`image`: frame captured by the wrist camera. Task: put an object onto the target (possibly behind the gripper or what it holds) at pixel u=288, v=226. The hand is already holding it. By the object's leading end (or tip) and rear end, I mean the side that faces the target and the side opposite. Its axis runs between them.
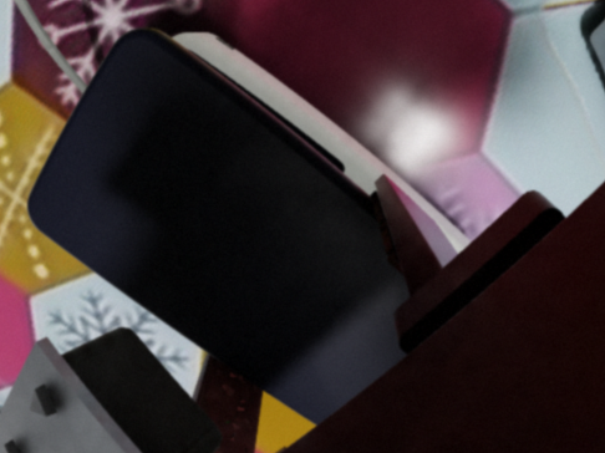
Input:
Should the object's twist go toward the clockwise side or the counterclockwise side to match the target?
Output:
counterclockwise

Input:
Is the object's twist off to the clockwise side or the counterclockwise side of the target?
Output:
clockwise

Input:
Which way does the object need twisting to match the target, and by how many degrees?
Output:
Counterclockwise, 2°

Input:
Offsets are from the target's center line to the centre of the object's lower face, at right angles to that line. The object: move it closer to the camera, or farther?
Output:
Closer

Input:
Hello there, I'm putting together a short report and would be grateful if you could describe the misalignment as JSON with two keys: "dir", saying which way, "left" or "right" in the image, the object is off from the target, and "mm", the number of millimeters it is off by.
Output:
{"dir": "left", "mm": 1.2}

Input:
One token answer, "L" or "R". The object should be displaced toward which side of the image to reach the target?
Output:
R

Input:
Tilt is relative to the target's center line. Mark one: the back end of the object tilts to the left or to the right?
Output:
right
